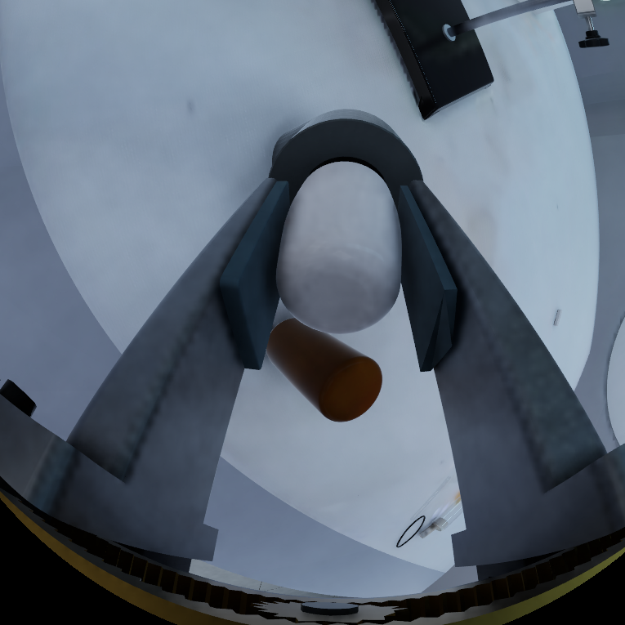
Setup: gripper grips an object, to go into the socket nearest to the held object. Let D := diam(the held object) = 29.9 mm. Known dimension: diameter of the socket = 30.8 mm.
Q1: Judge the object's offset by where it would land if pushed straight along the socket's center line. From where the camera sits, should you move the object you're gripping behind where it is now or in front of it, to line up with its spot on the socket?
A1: Behind
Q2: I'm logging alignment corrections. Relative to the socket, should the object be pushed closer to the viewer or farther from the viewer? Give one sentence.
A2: It should be pushed farther from the viewer.
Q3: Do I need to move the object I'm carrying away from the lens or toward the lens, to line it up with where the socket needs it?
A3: I need to move it away from the lens.
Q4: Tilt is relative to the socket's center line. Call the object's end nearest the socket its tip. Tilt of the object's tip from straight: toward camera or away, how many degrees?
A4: Away, 2°
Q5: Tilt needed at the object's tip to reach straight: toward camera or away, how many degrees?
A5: Toward, 2°
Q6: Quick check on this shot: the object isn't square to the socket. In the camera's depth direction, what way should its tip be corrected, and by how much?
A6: Toward the camera, 2°
